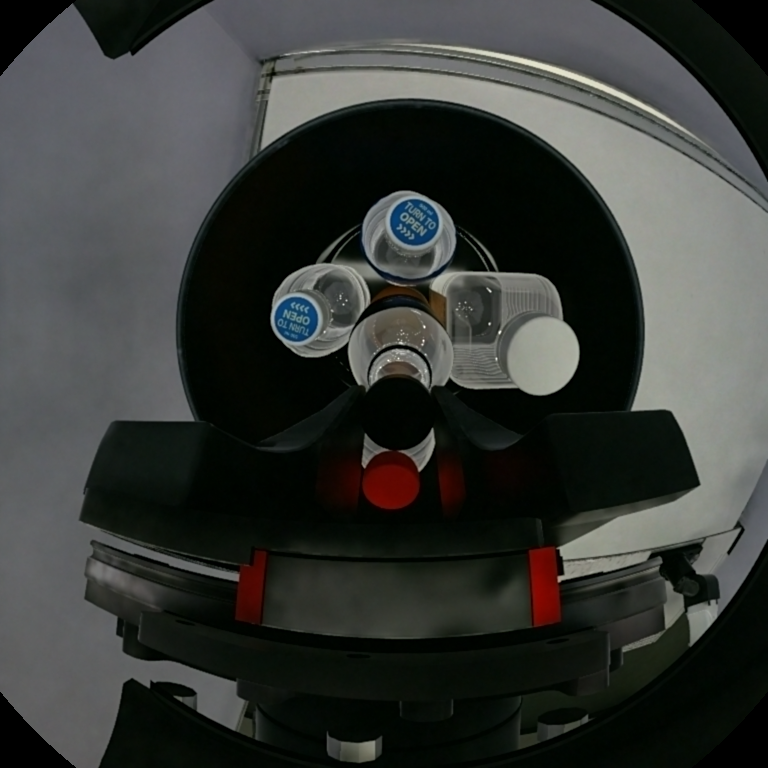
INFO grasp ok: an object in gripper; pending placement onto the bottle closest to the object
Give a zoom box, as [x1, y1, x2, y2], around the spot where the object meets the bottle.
[330, 350, 490, 510]
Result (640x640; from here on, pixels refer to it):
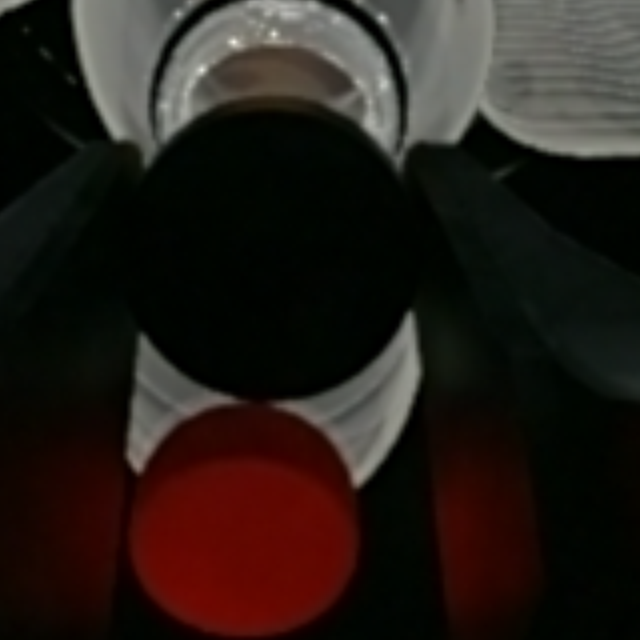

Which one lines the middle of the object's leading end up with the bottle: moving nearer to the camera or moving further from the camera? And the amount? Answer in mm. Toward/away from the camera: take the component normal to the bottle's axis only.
nearer, 7.5 mm

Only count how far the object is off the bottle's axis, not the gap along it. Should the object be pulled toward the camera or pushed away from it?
pulled

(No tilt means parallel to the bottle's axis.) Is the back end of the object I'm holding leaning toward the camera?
Yes.

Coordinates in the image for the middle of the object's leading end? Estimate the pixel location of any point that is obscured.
(271,236)

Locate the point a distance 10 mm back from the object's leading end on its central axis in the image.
(269,259)

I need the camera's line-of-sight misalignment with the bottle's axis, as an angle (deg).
18°

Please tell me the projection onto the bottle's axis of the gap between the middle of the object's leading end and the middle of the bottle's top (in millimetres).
9.5 mm

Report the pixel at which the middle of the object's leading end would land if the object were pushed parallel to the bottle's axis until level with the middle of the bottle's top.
(273,204)
